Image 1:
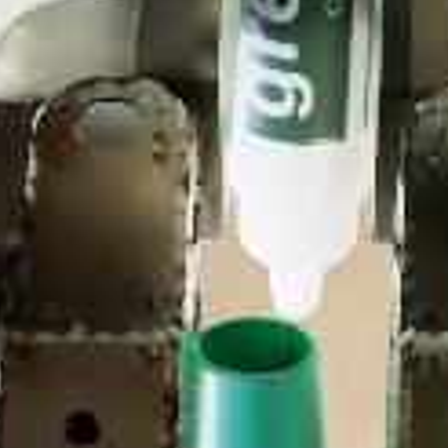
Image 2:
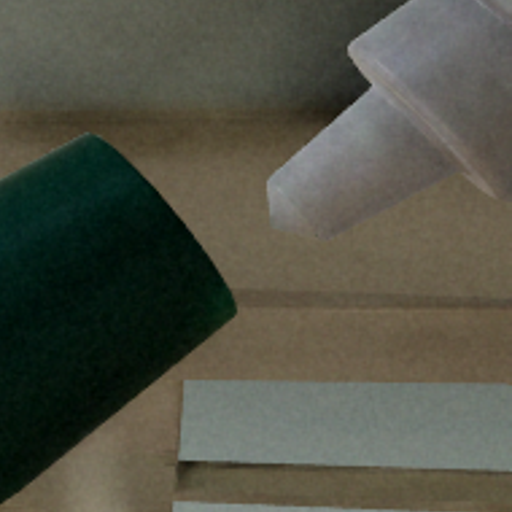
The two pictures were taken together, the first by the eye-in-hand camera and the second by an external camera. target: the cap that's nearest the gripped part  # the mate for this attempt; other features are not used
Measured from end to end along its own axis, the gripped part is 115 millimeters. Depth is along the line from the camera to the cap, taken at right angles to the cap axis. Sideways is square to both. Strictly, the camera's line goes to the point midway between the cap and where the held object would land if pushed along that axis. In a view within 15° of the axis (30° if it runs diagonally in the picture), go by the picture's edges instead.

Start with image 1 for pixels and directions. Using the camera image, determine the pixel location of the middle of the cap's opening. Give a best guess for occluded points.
[255, 345]
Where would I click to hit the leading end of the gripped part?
[294, 316]
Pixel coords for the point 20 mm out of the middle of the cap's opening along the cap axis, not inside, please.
[256, 190]
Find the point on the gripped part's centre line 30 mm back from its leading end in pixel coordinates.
[303, 102]
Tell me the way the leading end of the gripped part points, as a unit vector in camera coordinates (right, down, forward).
[-0.11, 0.70, 0.70]
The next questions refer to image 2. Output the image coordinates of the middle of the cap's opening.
[160, 219]
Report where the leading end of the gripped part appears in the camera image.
[270, 227]
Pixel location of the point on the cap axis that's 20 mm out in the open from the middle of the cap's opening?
[390, 67]
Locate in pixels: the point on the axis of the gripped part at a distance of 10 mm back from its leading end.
[394, 142]
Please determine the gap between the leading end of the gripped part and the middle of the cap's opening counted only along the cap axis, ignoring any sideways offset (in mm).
5.2 mm
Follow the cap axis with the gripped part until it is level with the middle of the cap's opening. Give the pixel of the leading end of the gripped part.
[208, 268]
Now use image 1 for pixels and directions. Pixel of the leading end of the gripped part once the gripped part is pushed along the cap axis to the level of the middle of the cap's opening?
[294, 355]
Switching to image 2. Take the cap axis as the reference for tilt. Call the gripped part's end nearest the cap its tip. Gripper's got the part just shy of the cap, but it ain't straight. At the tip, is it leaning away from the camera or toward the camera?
Away
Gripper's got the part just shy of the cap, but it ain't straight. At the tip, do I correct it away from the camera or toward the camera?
Toward
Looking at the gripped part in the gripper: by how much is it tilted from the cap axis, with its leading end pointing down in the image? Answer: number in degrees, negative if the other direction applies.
1
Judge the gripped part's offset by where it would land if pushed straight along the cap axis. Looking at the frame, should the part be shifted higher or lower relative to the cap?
Higher
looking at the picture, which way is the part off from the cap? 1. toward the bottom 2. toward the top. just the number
1
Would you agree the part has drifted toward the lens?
Yes
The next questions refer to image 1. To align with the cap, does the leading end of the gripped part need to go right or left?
Left
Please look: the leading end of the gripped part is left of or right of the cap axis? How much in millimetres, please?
Right, 4.6 mm
